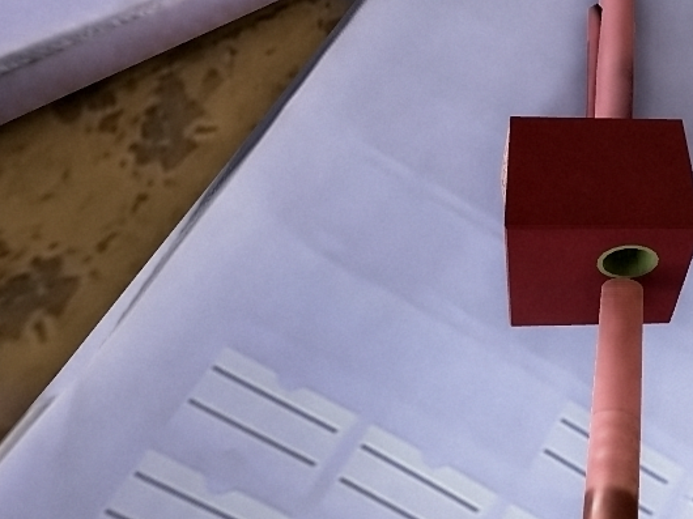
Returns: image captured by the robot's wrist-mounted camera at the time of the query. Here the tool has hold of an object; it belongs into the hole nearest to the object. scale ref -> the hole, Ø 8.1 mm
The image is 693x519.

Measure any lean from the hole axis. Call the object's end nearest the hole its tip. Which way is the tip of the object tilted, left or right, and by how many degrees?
Right, 7 degrees
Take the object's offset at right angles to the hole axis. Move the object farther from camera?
No
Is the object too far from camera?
Yes
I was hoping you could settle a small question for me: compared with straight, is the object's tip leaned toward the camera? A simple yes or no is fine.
No
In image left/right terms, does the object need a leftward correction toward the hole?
No
